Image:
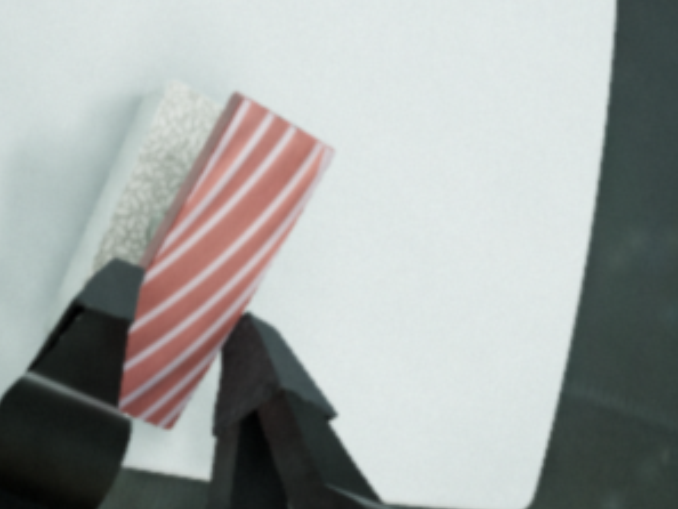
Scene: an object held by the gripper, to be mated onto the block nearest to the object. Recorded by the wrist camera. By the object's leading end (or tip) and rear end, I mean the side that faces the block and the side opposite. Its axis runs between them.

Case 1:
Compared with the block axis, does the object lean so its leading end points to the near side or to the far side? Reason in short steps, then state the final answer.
Leading end at x=198, y=261
10 mm back along its center line: x=206, y=276
If it were straight, that would be at x=214, y=262
The difference has a component of 6.5 px to the near side
At about 4.25 px/mm, that's 6.5 / 4.25 = 1.5 mm
Its rear end leans asin(1.5 / 10) = 9° that way, so its leading end points to the far side
So: Far side

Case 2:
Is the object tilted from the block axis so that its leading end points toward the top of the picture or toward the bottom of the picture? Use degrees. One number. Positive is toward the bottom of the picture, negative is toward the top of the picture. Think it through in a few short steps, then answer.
Leading end at x=198, y=261
10 mm back along its center line: x=206, y=276
If it were straight, that would be at x=214, y=262
The difference has a component of 14.2 px toward the bottom of the picture
At about 4.59 px/mm, that's 14.2 / 4.59 = 3.1 mm
Its rear end leans asin(3.1 / 10) = 18° that way, so its leading end points toward the top of the picture
So: -18

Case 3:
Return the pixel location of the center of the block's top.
x=178, y=236

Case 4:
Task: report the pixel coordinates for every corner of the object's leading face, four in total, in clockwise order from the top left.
x=233, y=89, x=325, y=139, x=165, y=412, x=75, y=375

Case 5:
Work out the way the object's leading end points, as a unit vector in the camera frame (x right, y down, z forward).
[-0.15, -0.25, 0.96]

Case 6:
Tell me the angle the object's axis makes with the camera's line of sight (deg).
22°

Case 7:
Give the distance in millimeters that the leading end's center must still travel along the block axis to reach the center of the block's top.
13.8 mm

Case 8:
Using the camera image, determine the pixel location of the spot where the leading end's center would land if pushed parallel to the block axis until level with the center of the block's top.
x=177, y=259

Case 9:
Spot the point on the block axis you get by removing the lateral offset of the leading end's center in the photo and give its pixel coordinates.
x=199, y=237
